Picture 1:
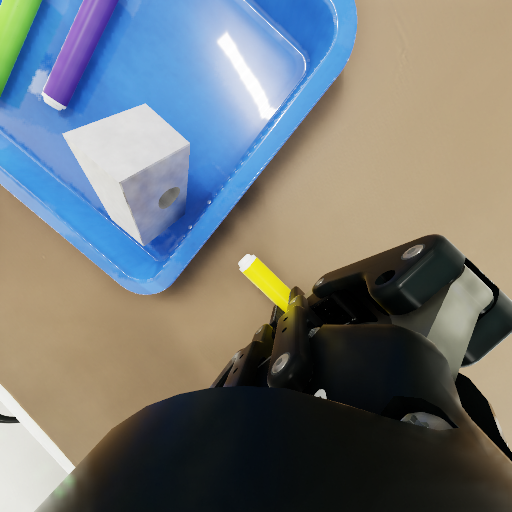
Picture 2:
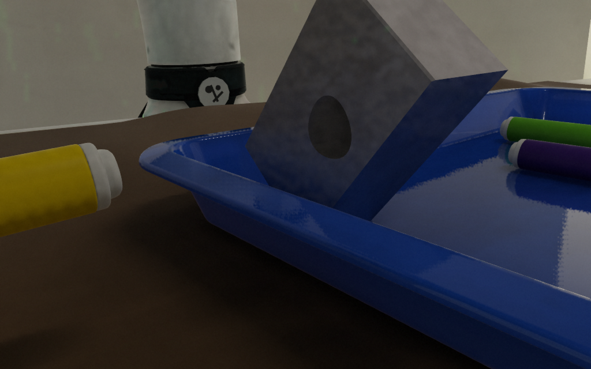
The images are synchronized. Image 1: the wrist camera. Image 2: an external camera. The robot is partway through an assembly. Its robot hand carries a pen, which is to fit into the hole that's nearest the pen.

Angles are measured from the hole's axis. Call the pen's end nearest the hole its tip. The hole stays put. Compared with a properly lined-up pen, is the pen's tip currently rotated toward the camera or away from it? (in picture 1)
The tip is rotated 3° toward the camera.

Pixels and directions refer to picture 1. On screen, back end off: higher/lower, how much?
Lower, 3°

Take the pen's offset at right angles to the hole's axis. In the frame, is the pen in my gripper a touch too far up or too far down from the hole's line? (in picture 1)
up
